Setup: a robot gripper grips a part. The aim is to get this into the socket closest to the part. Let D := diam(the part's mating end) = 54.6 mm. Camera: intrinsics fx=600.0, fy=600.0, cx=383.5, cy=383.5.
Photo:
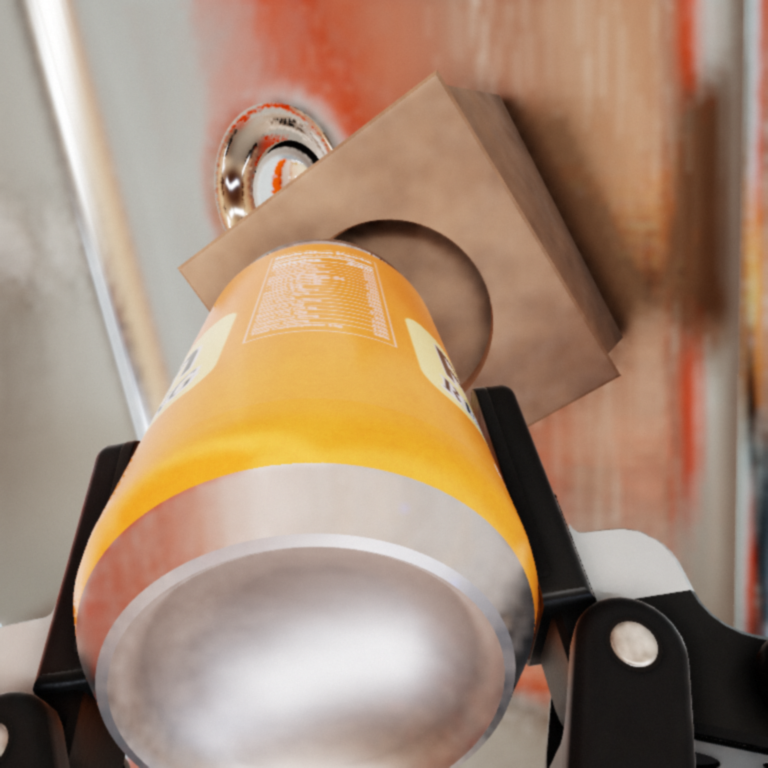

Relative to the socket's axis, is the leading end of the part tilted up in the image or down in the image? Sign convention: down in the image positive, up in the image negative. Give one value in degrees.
-9
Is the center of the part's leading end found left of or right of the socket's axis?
Left
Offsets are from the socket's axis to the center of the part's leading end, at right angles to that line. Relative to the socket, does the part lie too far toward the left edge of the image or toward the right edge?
It lies too far toward the left edge.
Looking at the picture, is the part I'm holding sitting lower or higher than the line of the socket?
lower
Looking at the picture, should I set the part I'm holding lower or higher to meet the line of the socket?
higher
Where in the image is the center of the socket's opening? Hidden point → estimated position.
x=388, y=326
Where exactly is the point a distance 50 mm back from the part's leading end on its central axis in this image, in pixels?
x=320, y=440
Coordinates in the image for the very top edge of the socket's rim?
x=389, y=219
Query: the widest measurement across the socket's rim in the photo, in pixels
206 px
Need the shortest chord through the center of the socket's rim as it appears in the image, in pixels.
200 px
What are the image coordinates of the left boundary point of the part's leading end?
x=219, y=344
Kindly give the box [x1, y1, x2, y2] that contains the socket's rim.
[288, 219, 493, 422]
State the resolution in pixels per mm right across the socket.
3.7
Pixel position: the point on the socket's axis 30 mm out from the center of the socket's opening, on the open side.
x=373, y=352
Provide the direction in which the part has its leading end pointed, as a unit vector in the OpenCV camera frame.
[-0.08, -0.44, 0.89]
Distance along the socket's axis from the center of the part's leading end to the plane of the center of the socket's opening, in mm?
Can't tell exactly when looking along the axis: roughly 7 to 24 mm. A look from the side would settle it.
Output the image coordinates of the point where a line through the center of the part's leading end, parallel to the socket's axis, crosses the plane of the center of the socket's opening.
x=330, y=332
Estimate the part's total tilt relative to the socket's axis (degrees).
15°
